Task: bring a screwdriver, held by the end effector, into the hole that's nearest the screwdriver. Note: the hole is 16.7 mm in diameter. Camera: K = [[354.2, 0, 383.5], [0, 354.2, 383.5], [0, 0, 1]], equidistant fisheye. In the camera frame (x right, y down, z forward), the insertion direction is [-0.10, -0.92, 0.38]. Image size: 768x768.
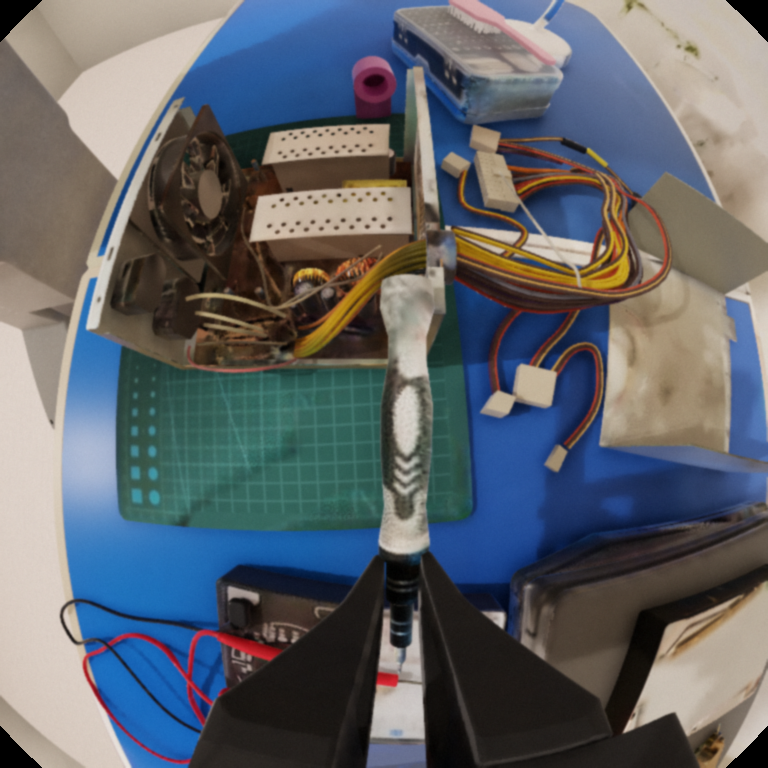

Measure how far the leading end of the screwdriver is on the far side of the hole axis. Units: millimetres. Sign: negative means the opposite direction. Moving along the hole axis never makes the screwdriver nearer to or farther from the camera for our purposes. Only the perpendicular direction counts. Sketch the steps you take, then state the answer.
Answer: Leading end at (407, 280), hole at (375, 85)
Gap along the axis ≈ 172.2 mm
Pushed straight in, it lands at (368, 83)
Its miss has a component of 3.3 px towards the camera
Scale that way ≈ 1.33 px/mm
Offset = 3.3 / 1.33 = 2.5 mm
Final answer: -2.5

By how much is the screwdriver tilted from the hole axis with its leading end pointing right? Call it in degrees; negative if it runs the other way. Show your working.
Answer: Leading end at (407, 280)
50 mm back along its center line: (405, 450)
If it were straight, that would be at (433, 449)
The difference has a component of 32.3 px left
At about 3.78 px/mm, that's 32.3 / 3.78 = 8.5 mm
Its rear end leans asin(8.5 / 50) = 10° that way, so its leading end points right
Final answer: 10

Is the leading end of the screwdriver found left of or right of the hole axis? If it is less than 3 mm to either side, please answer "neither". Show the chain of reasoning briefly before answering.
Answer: Leading end at (407, 280), hole at (375, 85)
Gap along the axis ≈ 172.2 mm
Pushed straight in, it lands at (368, 83)
Its miss has a component of 6.0 px left
Scale that way ≈ 1.58 px/mm
Offset = 6.0 / 1.58 = 3.8 mm
Final answer: left

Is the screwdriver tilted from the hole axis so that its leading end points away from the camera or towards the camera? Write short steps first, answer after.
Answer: If it were straight, the screwdriver would be seen about 52° from end-on
It's seen about 74° from end-on
Its rear end leans 74 - 52 = 22° away from the camera, so its leading end points towards the camera
Final answer: towards
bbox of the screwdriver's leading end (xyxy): [381, 272, 432, 286]
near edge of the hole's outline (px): (372, 74)
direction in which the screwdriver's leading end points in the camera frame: [0.01, -1.00, -0.02]
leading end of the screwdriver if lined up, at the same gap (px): (420, 282)
